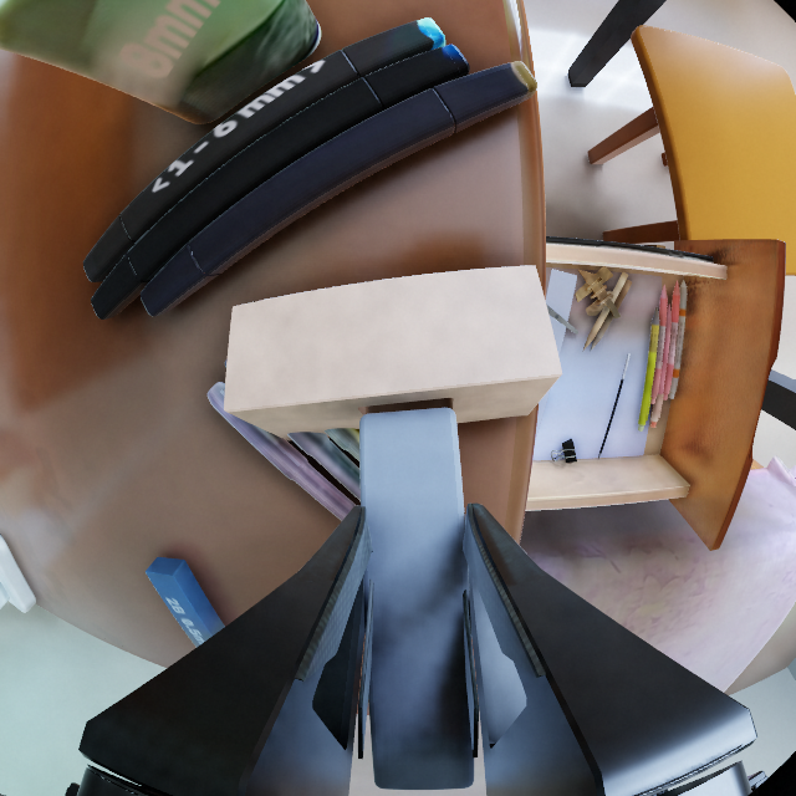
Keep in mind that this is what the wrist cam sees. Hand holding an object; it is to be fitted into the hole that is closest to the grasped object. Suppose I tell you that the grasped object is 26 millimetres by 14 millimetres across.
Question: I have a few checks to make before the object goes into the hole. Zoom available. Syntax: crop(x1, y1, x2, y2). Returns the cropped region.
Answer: crop(180, 320, 630, 770)
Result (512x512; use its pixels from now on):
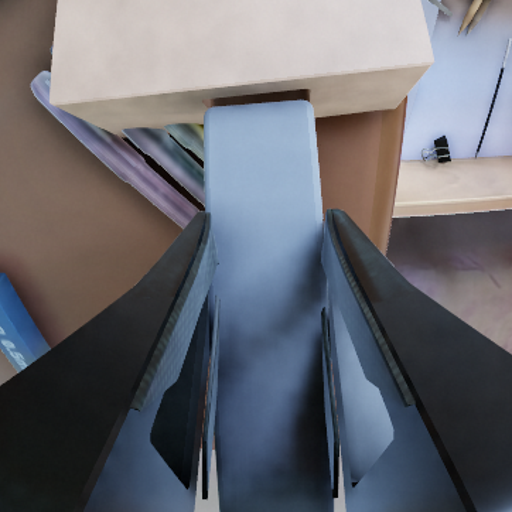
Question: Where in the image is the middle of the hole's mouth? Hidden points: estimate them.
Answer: [257, 101]
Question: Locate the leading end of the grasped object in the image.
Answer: [259, 111]
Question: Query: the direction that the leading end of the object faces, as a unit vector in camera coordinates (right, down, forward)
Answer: [-0.04, -0.92, 0.38]
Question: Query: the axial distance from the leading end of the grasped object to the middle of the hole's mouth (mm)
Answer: 3.1
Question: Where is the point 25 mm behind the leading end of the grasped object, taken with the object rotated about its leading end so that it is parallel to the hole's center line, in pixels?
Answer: [267, 212]
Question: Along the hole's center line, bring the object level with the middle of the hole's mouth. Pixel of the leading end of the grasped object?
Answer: [258, 99]
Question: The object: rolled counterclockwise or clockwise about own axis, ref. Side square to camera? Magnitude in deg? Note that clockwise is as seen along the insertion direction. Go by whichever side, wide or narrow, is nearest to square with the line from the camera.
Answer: 4° counterclockwise
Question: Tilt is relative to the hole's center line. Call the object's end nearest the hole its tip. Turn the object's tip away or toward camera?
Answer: toward
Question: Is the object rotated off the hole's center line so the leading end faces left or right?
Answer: Right
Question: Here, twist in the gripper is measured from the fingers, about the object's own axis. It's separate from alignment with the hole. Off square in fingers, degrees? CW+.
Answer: -5°
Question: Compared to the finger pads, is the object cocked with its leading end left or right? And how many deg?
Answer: 2° left
